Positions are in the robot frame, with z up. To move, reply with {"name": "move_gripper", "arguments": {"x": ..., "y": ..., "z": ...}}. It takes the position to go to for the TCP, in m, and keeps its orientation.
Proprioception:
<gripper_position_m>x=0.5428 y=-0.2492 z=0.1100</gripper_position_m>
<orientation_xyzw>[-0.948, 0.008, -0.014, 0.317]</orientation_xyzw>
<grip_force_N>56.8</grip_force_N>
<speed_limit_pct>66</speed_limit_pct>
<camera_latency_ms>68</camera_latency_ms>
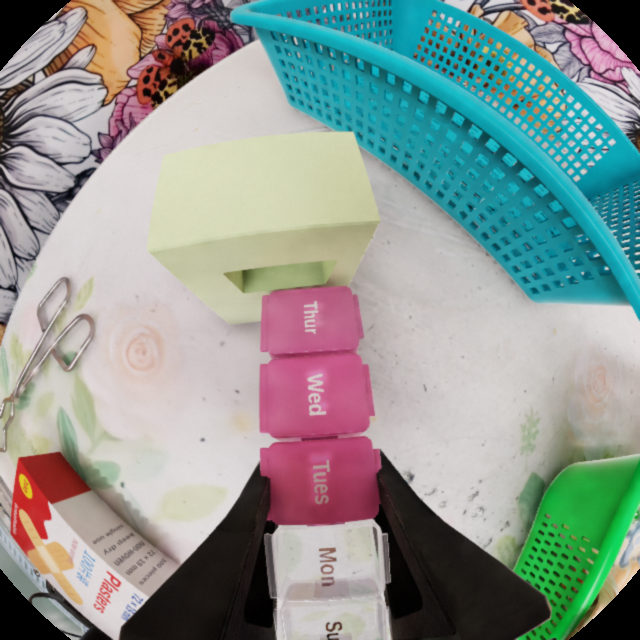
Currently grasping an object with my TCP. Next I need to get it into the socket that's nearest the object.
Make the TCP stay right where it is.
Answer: {"name": "move_gripper", "arguments": {"x": 0.5428, "y": -0.2492, "z": 0.1100}}
